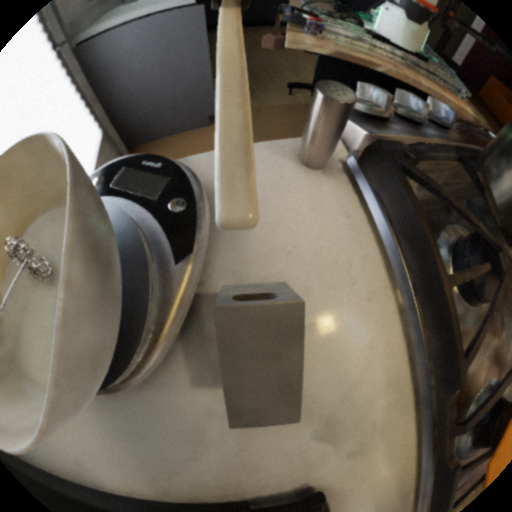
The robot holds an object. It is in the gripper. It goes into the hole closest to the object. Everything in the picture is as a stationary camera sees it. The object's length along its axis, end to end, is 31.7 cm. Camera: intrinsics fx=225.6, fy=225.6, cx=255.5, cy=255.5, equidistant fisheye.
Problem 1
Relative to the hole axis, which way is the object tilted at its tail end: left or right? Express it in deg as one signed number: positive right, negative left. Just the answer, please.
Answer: -0.9
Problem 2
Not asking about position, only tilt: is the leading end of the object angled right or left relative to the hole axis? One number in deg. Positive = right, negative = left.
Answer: 0.9
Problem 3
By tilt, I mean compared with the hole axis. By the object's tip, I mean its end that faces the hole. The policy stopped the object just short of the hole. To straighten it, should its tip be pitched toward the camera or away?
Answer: Its tip should be pitched away from the camera.
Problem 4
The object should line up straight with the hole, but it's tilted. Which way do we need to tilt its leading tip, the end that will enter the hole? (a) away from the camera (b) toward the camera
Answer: a
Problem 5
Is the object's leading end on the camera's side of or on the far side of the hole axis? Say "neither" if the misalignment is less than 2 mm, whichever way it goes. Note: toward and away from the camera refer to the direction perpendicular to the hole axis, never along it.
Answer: neither
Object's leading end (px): (237, 230)
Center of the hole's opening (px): (255, 296)
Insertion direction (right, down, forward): [0.05, 1.00, 0.07]
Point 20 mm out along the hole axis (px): (252, 240)
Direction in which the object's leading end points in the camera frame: [0.07, 0.99, -0.09]
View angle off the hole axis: 75.5°
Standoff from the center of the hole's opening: 24 mm
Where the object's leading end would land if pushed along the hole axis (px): (241, 297)
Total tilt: 9.2°
